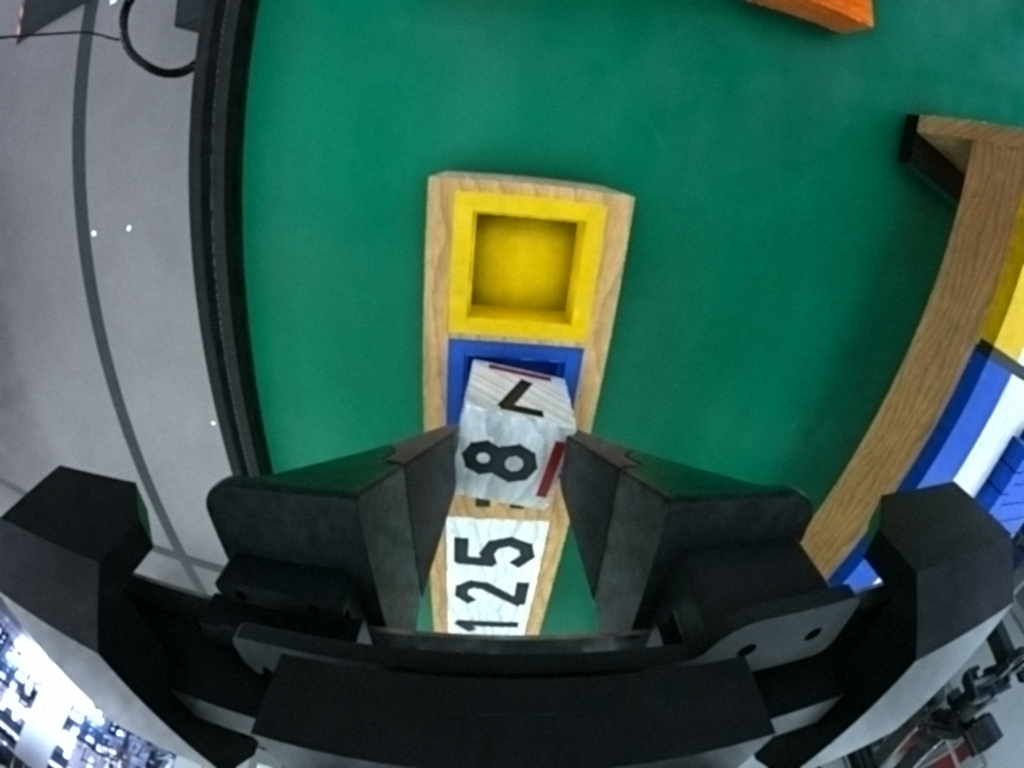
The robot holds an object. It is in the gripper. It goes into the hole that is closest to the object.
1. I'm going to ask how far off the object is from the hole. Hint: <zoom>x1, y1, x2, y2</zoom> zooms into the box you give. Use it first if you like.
<zoom>390, 300, 610, 520</zoom>
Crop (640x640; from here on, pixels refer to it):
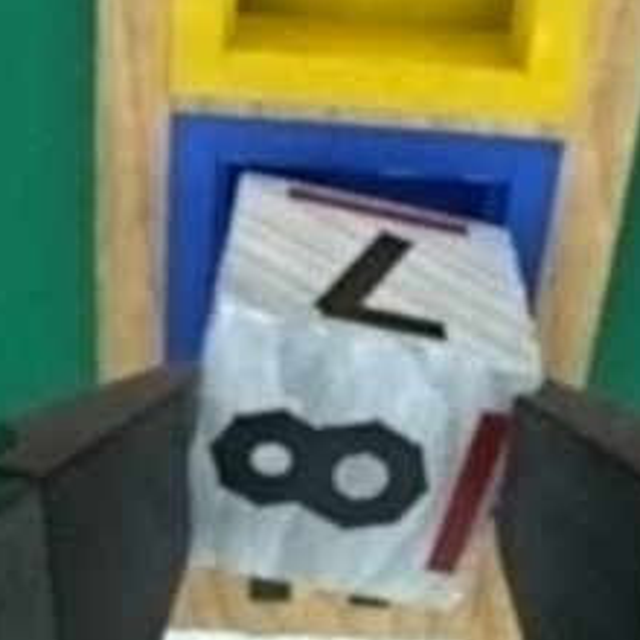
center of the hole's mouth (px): (351, 295)
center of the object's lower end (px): (345, 316)
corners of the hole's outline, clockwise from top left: (219, 162), (506, 182), (469, 413), (210, 399)
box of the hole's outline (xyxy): [210, 162, 506, 413]
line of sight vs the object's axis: 30°
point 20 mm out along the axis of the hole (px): (356, 395)
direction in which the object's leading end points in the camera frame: [-0.01, -0.45, 0.89]
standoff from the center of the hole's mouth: 4.8 mm
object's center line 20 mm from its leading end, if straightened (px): (349, 421)
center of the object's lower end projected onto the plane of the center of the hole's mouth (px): (344, 294)
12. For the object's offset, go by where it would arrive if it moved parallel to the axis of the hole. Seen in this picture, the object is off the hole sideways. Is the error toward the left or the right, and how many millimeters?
Toward the left, 0.8 mm
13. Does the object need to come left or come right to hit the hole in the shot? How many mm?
Right, 0.8 mm
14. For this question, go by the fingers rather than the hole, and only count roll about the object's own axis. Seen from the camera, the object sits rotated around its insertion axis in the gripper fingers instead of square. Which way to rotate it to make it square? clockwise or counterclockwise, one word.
counterclockwise
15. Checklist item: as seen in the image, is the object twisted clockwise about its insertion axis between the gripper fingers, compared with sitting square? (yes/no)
Yes
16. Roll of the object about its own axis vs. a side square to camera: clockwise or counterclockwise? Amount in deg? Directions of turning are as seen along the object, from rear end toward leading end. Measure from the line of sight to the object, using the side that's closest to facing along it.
14° clockwise
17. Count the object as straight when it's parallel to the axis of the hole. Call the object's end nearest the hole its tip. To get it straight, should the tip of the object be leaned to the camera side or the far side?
Lean it 3° to the camera side.
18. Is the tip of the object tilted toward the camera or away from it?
away
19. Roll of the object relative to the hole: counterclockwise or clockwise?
clockwise
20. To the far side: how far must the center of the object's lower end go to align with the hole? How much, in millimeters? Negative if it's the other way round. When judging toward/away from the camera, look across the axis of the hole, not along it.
0.2
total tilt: 3°
